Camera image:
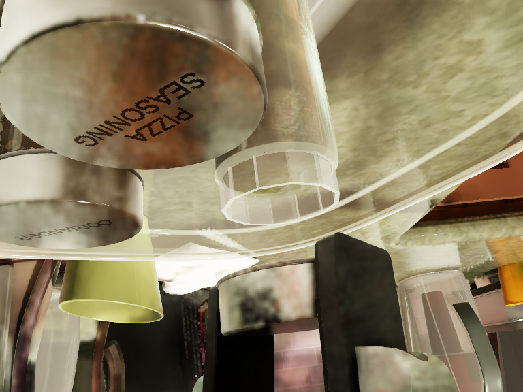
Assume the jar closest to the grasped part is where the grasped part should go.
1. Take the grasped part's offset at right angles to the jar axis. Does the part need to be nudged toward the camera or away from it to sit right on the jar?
Away from it

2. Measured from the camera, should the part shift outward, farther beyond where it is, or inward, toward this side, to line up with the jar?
Outward

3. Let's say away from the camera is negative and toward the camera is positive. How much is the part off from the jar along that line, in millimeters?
+2 mm
